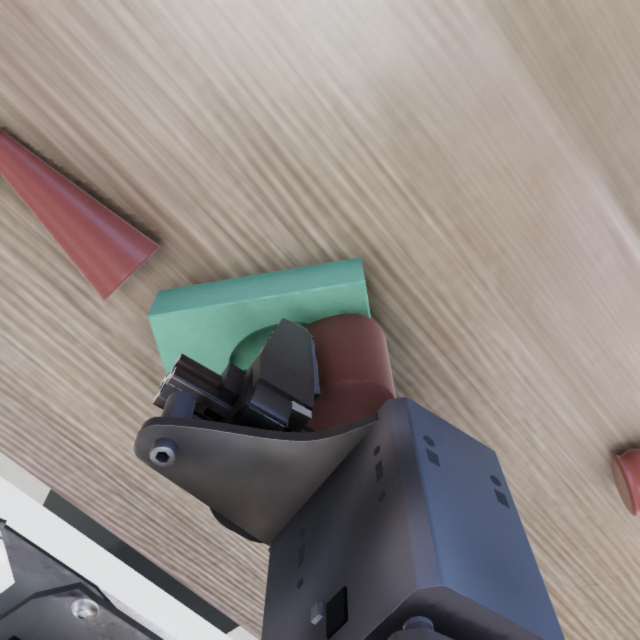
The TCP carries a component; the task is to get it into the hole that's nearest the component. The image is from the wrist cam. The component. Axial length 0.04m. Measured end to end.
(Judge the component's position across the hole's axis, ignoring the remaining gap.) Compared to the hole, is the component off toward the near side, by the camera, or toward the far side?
Toward the near side, 4.7 mm.

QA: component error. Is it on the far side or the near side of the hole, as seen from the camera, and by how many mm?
Near side, 4.7 mm

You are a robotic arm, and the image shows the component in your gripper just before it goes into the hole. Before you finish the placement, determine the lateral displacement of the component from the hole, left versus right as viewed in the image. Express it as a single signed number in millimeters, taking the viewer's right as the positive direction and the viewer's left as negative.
+18.2 mm
